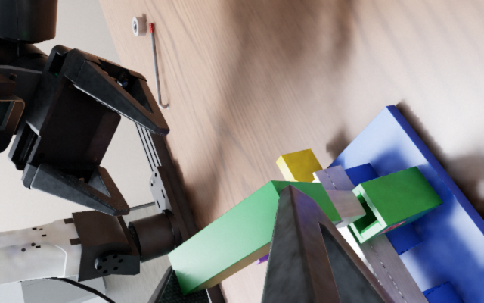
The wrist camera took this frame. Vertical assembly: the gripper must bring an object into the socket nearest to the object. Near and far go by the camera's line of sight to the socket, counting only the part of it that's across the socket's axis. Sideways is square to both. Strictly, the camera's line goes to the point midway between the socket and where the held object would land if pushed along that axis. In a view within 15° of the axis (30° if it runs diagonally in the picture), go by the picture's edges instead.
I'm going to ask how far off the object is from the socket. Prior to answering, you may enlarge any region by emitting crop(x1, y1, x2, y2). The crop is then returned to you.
crop(280, 150, 400, 270)
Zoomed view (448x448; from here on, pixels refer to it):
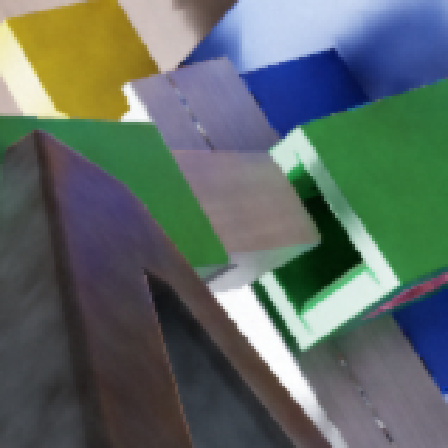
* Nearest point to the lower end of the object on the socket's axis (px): (258, 255)
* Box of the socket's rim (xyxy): [240, 165, 365, 313]
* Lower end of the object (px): (269, 219)
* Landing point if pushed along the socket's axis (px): (311, 204)

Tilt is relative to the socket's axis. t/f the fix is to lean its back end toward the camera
false

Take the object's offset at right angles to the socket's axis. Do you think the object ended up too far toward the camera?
Yes
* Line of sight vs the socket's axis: 45 deg
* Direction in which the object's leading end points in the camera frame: [0.60, 0.09, 0.80]

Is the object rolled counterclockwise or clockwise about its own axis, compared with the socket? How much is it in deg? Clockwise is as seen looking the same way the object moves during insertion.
2 deg clockwise
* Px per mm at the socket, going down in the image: 7.1
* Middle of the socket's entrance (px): (300, 240)
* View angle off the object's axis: 21 deg

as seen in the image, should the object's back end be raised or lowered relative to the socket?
it should be lowered.

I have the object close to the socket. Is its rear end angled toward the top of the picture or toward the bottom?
Top
